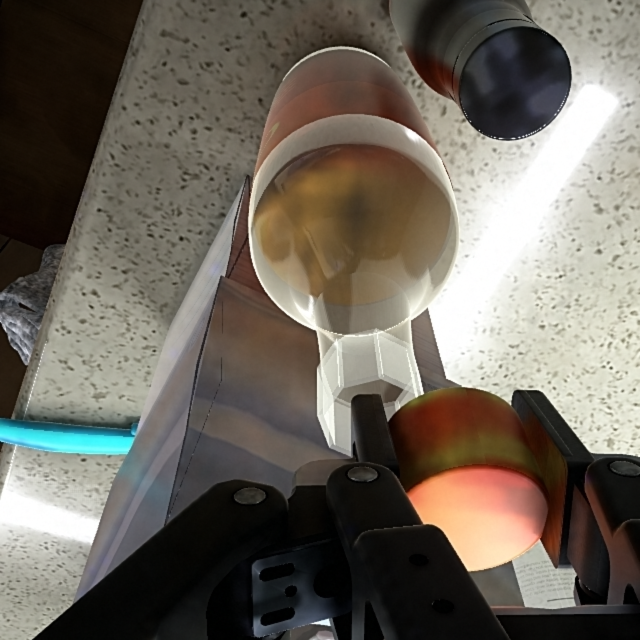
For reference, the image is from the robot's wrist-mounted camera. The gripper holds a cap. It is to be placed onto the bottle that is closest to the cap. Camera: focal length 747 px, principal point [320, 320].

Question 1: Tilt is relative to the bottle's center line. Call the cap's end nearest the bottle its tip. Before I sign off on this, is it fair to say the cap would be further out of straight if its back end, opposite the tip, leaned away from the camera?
Yes

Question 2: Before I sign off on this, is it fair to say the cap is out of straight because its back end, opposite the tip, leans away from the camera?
Yes

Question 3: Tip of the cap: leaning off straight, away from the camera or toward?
Toward

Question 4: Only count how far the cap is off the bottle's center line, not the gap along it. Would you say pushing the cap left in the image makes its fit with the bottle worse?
No

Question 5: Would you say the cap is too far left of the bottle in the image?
No

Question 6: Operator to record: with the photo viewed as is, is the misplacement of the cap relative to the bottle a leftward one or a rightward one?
Rightward
